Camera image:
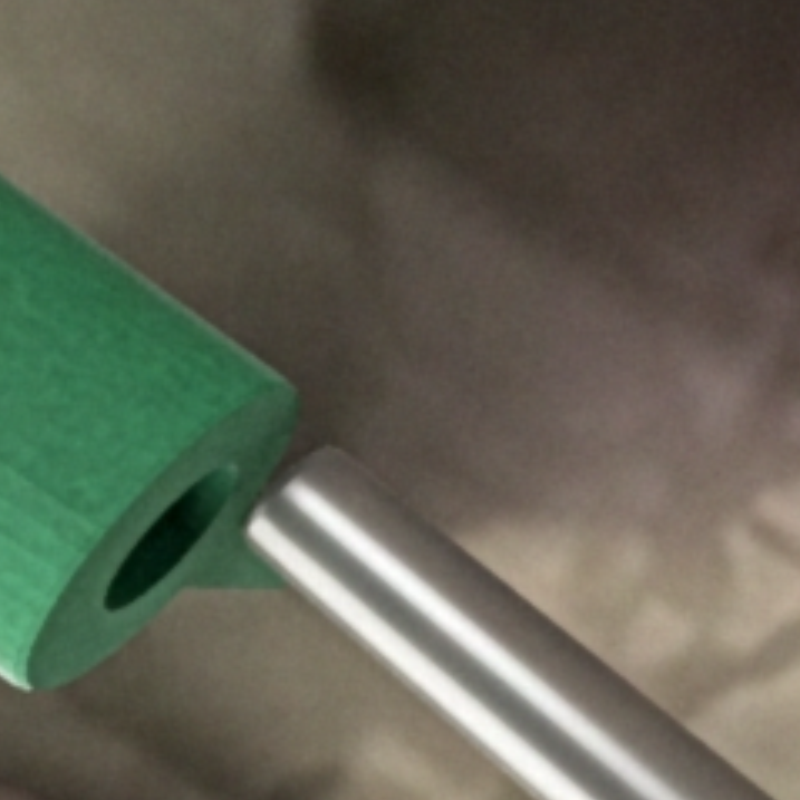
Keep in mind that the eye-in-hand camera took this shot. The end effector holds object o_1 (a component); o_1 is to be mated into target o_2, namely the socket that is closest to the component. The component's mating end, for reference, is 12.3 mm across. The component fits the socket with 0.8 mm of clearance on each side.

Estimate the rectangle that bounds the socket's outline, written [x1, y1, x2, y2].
[104, 464, 236, 611]
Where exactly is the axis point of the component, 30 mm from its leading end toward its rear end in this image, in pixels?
(571, 729)
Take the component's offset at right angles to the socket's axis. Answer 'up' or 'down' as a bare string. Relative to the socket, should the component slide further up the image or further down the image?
down
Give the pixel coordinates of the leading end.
(286, 489)
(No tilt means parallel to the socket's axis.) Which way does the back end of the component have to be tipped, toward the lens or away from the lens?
Away from the lens
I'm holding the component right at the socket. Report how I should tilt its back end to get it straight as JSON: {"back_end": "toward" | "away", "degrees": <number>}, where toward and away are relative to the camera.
{"back_end": "away", "degrees": 2}
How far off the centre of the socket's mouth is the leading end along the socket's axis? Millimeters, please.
3 mm
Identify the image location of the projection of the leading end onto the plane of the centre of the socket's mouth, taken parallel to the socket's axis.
(250, 464)
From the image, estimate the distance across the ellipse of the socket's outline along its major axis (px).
192 px
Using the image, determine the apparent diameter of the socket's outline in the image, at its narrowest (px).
46 px
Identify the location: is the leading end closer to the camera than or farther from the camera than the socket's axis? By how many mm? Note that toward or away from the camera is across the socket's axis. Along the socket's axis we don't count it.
farther, 3 mm
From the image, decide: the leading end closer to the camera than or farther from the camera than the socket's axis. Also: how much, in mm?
farther, 3 mm
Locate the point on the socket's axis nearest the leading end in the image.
(210, 563)
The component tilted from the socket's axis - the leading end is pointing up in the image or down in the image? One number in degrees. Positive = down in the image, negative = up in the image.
-5
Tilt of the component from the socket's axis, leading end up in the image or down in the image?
up
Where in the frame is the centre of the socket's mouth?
(173, 537)
